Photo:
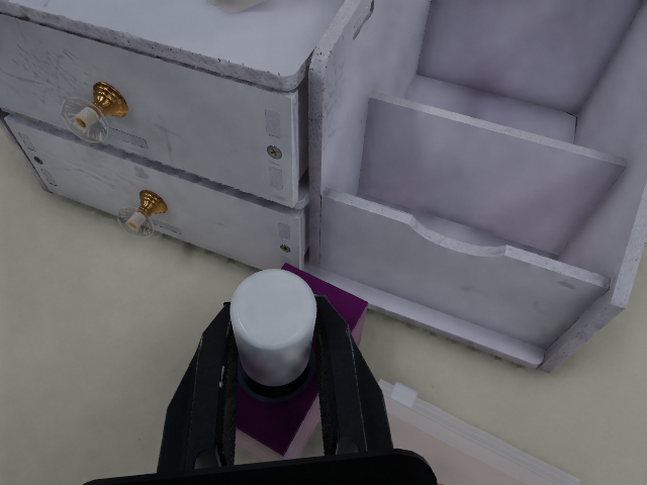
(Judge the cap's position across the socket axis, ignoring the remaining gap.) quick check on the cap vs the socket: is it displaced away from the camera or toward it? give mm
away from the camera, 0.9 mm
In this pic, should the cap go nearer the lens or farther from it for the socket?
Nearer
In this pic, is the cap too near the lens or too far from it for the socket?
Too far
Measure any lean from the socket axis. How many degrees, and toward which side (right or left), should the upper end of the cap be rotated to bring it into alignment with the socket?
2° to the left
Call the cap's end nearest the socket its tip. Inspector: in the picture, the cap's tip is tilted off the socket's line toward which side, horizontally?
Left
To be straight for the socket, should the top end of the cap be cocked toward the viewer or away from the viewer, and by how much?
Away from the viewer, 7°
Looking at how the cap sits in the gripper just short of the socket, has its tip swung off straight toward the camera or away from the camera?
Its tip has swung 7° away from the camera.
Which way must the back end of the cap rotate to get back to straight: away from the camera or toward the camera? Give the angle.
Away from the camera, 7°
